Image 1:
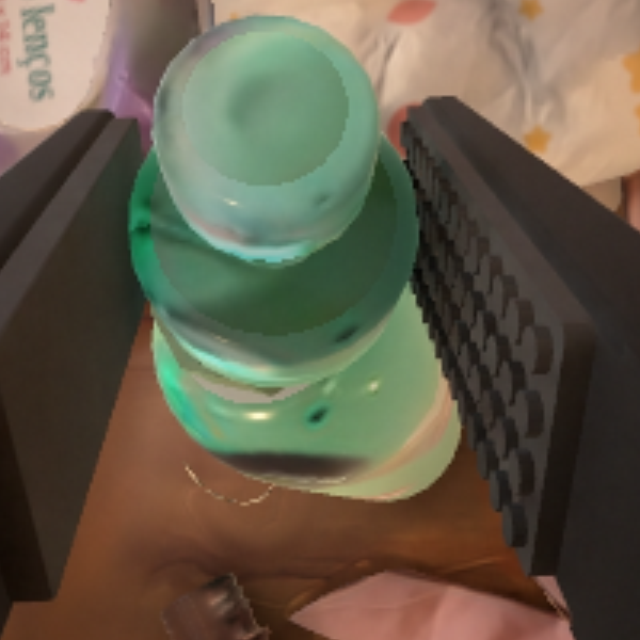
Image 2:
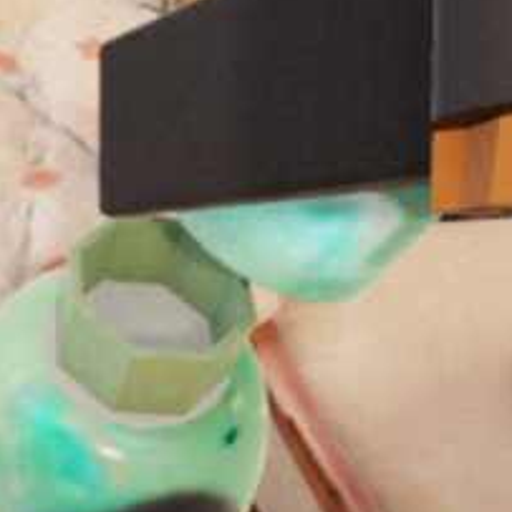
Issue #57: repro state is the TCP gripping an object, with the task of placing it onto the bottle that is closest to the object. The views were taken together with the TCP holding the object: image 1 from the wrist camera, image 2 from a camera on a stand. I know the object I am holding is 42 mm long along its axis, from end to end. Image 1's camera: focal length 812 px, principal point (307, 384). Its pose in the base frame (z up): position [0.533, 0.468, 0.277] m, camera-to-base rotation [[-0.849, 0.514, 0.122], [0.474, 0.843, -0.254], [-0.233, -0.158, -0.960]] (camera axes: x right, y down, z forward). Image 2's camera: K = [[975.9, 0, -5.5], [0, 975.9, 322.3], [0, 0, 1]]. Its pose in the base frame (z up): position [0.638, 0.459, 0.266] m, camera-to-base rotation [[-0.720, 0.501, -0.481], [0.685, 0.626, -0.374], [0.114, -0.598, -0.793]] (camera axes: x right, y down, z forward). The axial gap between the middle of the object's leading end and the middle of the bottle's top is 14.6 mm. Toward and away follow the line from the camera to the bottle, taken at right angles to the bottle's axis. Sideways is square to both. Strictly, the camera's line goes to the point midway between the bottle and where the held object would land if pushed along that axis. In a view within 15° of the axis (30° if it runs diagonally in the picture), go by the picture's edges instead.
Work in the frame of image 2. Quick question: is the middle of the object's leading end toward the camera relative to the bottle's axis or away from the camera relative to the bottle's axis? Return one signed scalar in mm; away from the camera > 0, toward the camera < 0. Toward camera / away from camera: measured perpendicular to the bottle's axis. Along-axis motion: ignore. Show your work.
Image 2: leading end at (267, 207), bottle at (162, 282)
Image 1: leading end at (277, 264), bottle at (234, 293)
Let g be the gap along the axis, d the offset away from image 2's camera, and s the offset to the right in image 2
s ≈ 8.9 mm
In image 2 it looks 14.3 mm out along the axis: 0.67 g + 0.74 d - 0.03 s = 14.3
In image 1 it looks -6.6 mm across the axis (down is positive): -1.0 d - 0.03 s = -6.6
Solving: g = 14.7 mm, d = 6.3 mm
So: 6.3

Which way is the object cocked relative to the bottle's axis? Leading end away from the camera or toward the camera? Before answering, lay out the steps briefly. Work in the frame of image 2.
If it were straight, the object would be seen about 49° from end-on
It's seen about 59° from end-on
Its rear end leans 59 - 49 = 10° away from the camera, so its leading end points toward the camera
So: toward

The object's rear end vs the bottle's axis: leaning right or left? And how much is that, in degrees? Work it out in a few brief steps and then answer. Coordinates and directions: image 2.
Leading end at (267, 207)
10 mm back along its center line: (310, 152)
If it were straight, that would be at (294, 152)
The difference has a component of 15.7 px right
At about 8.17 px/mm, that's 15.7 / 8.17 = 1.9 mm
Its rear end leans asin(1.9 / 10) = 11° that way, so its leading end points left
So: right, 11 degrees
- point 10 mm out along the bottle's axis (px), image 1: (211, 274)
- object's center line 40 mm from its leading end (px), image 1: (266, 119)
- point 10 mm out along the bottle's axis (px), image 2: (180, 235)
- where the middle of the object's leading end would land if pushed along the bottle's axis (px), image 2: (233, 277)
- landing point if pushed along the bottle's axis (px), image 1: (303, 293)
